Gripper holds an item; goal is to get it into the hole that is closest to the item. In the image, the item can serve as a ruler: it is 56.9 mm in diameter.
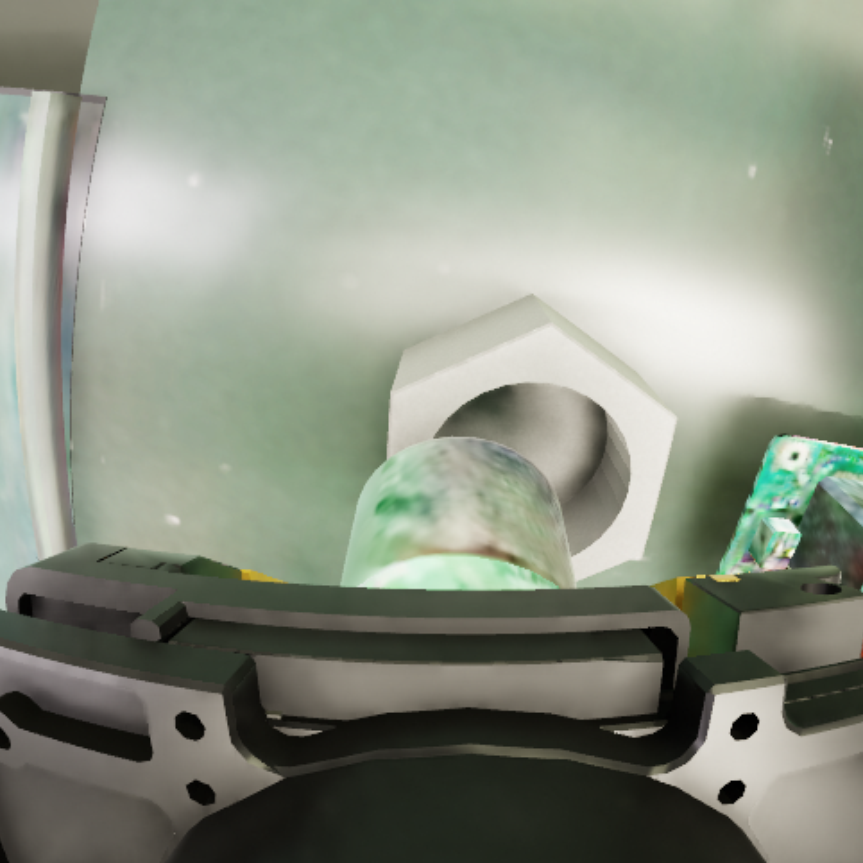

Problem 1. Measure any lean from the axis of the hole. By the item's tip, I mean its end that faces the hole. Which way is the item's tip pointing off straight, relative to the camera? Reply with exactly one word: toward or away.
toward
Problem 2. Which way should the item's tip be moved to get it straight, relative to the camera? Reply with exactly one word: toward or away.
away
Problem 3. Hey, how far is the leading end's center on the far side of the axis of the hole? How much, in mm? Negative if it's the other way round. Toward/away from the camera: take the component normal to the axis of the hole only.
9
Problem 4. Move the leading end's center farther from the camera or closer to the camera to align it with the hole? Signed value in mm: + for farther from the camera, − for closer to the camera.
-9
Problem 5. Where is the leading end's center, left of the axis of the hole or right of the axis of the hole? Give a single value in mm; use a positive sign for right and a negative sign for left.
-20
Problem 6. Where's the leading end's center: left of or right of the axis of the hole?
Left
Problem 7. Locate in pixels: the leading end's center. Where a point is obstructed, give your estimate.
(458, 527)
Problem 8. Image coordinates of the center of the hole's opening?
(528, 482)
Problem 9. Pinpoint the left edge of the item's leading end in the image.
(357, 535)
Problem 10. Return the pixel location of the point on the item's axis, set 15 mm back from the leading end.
(458, 559)
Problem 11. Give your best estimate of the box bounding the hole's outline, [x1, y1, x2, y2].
[421, 382, 631, 568]
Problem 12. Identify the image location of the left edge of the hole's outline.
(422, 493)
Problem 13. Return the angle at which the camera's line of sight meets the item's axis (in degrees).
34
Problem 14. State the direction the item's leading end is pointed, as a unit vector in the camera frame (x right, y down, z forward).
[-0.02, -0.36, 0.93]
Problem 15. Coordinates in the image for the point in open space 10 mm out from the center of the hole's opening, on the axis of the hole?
(532, 500)
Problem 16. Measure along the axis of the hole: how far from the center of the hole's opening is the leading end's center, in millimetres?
5 mm
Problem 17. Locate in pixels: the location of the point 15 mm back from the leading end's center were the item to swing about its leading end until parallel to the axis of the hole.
(458, 558)
